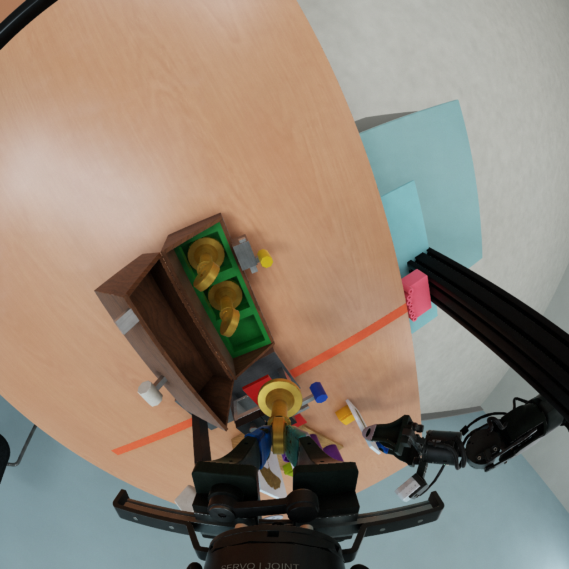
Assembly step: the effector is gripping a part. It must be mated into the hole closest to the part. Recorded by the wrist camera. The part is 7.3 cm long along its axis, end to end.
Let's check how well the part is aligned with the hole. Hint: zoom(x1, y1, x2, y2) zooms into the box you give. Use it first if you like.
zoom(150, 250, 410, 510)
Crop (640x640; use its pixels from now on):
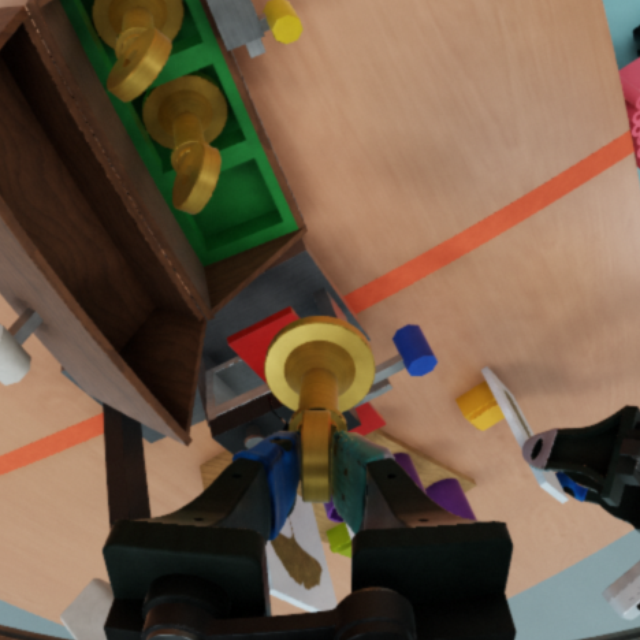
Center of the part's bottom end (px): (319, 363)
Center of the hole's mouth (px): (229, 207)
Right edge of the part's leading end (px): (373, 352)
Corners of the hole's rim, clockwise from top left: (171, 190), (254, 157), (284, 221), (206, 252)
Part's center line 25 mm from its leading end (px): (318, 398)
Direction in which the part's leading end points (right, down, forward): [0.00, -0.09, 1.00]
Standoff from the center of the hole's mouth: 0.113 m
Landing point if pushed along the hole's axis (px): (263, 191)
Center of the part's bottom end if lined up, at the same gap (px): (274, 383)
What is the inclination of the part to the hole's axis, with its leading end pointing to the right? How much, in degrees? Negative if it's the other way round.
11
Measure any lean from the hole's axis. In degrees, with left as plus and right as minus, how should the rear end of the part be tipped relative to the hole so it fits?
-11°
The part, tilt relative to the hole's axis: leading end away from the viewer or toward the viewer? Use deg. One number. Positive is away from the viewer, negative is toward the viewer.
24
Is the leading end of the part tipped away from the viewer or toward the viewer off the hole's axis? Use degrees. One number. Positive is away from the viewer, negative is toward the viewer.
24
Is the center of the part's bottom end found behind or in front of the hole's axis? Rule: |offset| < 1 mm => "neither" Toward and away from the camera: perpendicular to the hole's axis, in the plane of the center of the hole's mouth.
In front
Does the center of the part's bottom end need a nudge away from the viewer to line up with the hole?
Yes
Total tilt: 26°
